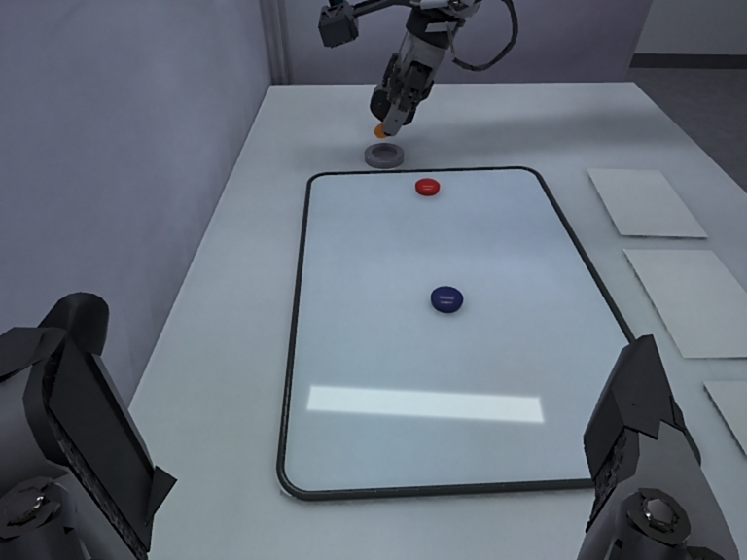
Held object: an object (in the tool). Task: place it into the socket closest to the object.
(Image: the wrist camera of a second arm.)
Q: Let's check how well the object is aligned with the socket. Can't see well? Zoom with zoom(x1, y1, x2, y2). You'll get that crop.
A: zoom(330, 100, 430, 200)
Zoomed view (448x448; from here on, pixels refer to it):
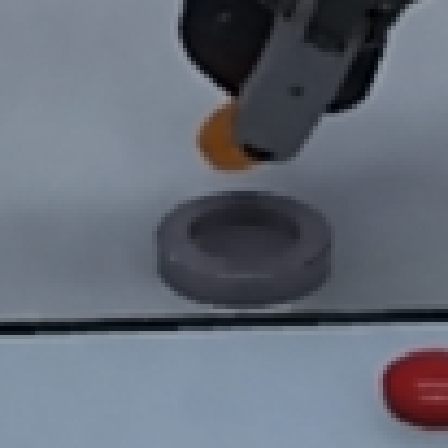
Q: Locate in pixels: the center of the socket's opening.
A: (244, 232)
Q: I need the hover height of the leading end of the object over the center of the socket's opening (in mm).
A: 28.5
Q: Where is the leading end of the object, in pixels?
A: (252, 143)
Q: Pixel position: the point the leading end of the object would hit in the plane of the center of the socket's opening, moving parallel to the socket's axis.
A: (251, 232)
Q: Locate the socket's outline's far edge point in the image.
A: (244, 205)
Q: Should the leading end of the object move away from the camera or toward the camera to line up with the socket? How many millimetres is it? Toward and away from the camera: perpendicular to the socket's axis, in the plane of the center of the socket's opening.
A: Unclear from this view: somewhere between 9.0 mm toward and 3.0 mm away. I'd look again from closer, or from another side.
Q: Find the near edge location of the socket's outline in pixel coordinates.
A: (243, 259)
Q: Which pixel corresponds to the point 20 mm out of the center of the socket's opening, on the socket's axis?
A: (244, 169)
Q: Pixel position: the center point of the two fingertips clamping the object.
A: (247, 141)
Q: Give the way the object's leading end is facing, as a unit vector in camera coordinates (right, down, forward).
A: [0.36, 0.68, 0.64]
